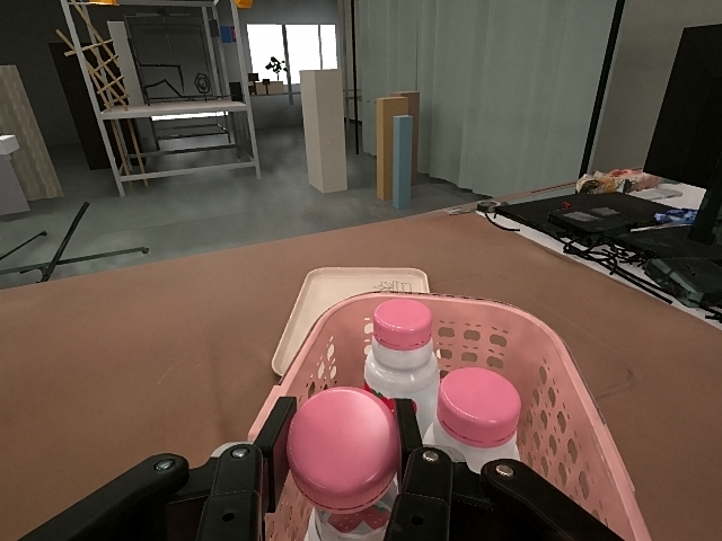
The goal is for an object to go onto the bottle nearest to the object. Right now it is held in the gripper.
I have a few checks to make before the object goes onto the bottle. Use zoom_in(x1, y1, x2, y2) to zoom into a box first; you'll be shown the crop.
zoom_in(200, 331, 410, 541)
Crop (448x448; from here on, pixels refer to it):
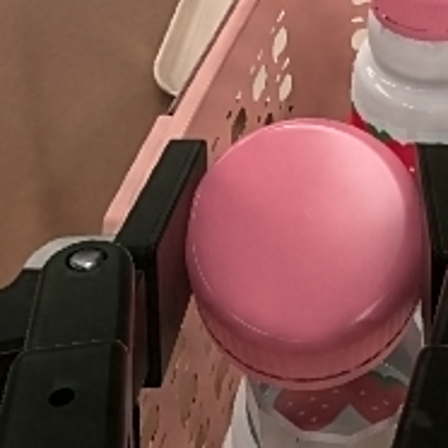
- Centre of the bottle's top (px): (336, 345)
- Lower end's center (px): (308, 263)
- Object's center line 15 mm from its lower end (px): (305, 220)
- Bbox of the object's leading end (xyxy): [193, 159, 422, 389]
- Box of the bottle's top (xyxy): [243, 266, 428, 442]
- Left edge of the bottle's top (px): (242, 354)
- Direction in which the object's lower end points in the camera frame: [0.01, 0.76, 0.65]
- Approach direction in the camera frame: [0.03, 0.89, 0.45]
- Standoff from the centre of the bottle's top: 19.6 mm
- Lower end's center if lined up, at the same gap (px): (332, 273)
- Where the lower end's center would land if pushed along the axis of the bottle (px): (313, 335)
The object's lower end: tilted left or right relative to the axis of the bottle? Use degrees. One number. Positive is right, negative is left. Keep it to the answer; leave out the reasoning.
0
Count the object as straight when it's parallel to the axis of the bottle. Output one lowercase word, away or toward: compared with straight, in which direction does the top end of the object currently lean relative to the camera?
toward
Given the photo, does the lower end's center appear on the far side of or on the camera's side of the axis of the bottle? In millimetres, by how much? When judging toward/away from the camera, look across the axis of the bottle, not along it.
Far side, 2.5 mm
